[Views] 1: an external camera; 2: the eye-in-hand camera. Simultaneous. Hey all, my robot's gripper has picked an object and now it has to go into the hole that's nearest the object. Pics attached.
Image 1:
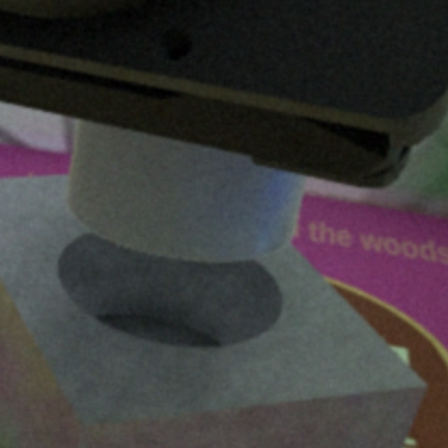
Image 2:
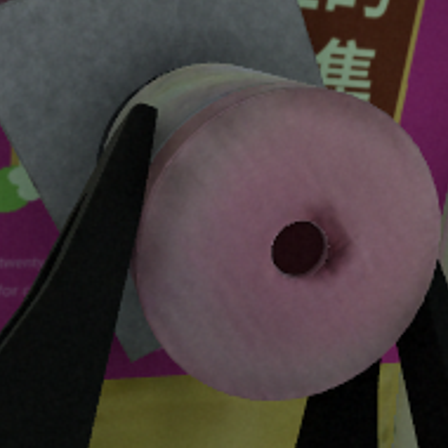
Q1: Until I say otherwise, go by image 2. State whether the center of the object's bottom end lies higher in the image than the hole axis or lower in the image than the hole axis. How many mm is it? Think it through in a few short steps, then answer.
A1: Leading end at (210,171), hole at (199,164)
Gap along the axis ≈ 13.9 mm
Pushed straight in, it lands at (196,152)
Its miss has a component of 12.2 px up in the image
Scale that way ≈ 3.86 px/mm
Offset = 12.2 / 3.86 = 3.2 mm
So: higher, 3.2 mm
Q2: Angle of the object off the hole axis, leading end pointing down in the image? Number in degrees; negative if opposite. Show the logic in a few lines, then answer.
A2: Leading end at (210,171)
50 mm back along its center line: (287,239)
If it were straight, that would be at (292,278)
The difference has a component of 38.4 px up in the image
At about 5.89 px/mm, that's 38.4 / 5.89 = 6.5 mm
Its back end leans asin(6.5 / 50) = 7° that way, so its leading end points down in the image
So: 7
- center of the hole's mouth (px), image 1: (169,280)
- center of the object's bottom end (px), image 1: (177,217)
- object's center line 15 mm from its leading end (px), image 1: (190,150)
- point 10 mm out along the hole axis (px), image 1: (178,241)
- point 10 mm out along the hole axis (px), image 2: (209,178)
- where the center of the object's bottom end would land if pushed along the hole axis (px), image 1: (165,273)
